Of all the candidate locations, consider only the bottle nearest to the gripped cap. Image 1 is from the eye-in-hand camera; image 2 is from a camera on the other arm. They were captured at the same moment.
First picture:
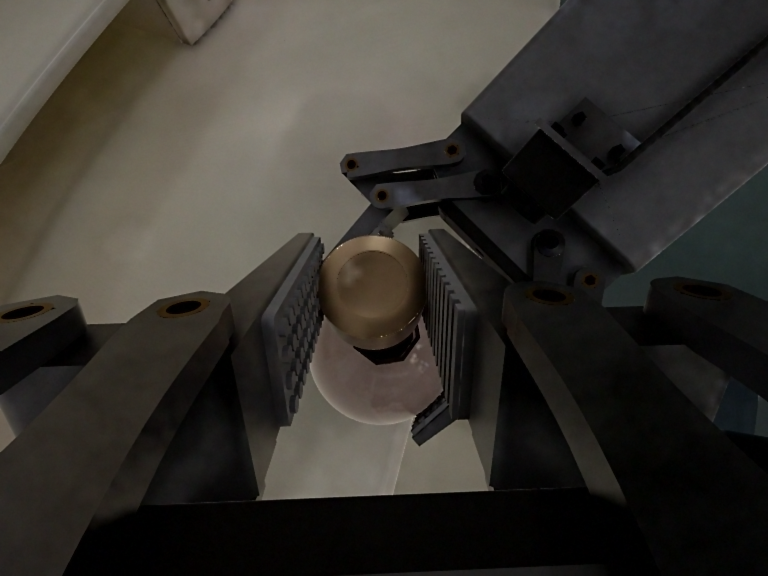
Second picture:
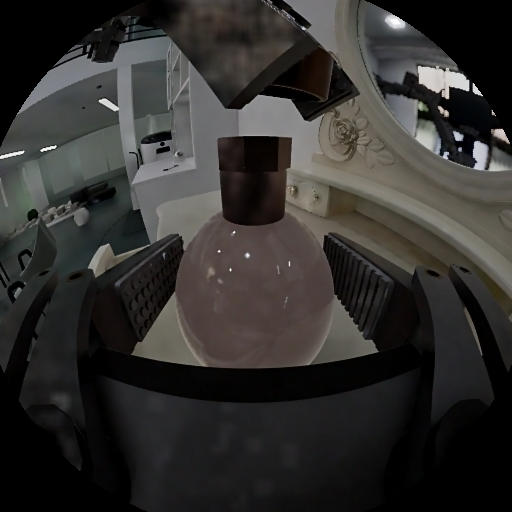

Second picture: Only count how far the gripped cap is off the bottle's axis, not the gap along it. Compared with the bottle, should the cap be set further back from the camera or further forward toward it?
Further back

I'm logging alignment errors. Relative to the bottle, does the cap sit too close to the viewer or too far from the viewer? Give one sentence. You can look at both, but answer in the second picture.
It sits too close to the viewer.

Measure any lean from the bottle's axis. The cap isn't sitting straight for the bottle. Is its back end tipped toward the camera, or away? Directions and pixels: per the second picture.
Toward

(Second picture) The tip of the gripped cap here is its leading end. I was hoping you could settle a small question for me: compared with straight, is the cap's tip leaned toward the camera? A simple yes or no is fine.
No

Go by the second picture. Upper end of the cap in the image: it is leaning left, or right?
right

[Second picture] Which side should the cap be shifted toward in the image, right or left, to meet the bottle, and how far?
Left, 7 mm
